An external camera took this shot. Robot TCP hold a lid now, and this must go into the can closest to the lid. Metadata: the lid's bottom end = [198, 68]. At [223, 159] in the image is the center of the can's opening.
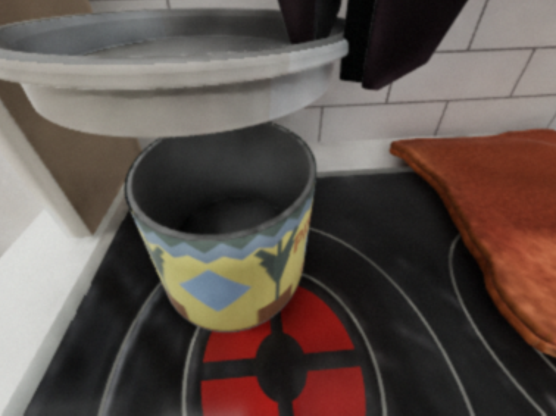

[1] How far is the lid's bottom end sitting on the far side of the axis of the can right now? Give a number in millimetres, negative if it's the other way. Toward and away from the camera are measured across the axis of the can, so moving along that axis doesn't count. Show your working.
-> Bottom at [198, 68], can at [223, 159]
Gap along the axis ≈ 35.1 mm
Pushed straight in, it lands at [215, 184]
Its miss has a component of 23.1 px nearer to the camera
Scale that way ≈ 1.97 px/mm
Offset = 23.1 / 1.97 = 11.7 mm
Final answer: -11.7

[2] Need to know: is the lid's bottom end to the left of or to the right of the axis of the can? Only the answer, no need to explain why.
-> Left
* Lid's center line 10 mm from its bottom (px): [191, 19]
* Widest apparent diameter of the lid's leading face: 299 px
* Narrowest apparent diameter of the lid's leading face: 93 px
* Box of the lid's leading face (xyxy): [33, 42, 331, 139]
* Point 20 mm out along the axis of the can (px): [217, 106]
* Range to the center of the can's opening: 8.3 cm
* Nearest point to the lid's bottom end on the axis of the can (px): [211, 55]
